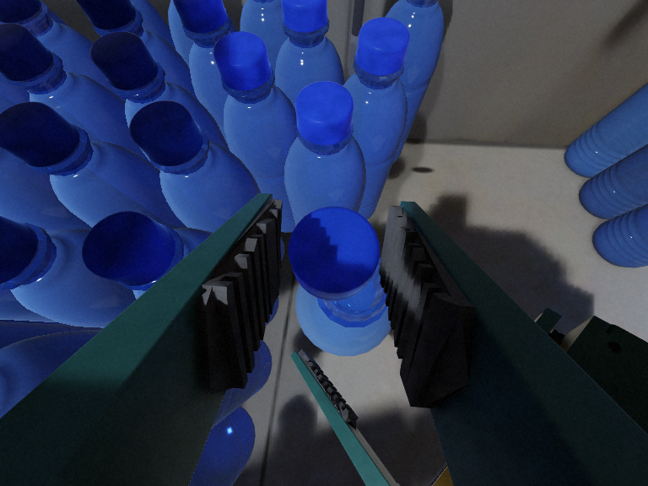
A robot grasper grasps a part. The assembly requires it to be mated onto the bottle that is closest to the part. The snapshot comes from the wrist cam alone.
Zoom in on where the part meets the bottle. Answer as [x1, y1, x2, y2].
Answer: [250, 190, 430, 370]
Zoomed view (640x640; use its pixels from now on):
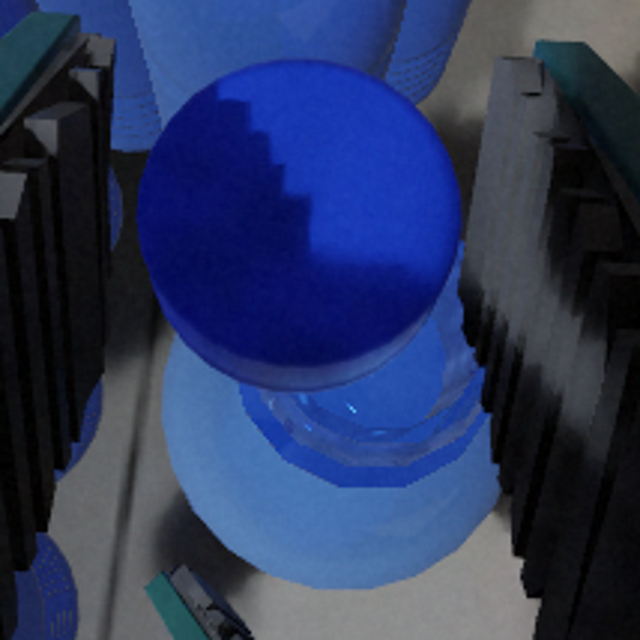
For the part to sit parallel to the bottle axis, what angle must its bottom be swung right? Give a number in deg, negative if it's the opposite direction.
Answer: 0
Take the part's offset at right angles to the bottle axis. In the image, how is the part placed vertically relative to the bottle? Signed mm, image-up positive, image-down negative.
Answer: +6.8 mm
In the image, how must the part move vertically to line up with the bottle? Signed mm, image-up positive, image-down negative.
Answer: -6.8 mm
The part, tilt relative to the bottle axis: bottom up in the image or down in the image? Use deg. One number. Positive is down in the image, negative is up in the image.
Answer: 1
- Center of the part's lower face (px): (296, 244)
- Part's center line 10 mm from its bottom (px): (298, 211)
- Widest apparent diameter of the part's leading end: 295 px
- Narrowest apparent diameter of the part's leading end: 281 px
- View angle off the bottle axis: 14°
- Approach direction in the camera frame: [0.01, 0.34, 0.94]
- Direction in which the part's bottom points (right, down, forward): [0.01, 0.35, 0.94]
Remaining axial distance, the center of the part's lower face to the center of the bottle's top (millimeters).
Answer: Hard to tell when looking along the axis: probably 0 to 9 mm. A side view would settle it.
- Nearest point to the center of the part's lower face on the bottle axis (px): (385, 311)
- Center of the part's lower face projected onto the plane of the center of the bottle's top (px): (295, 254)
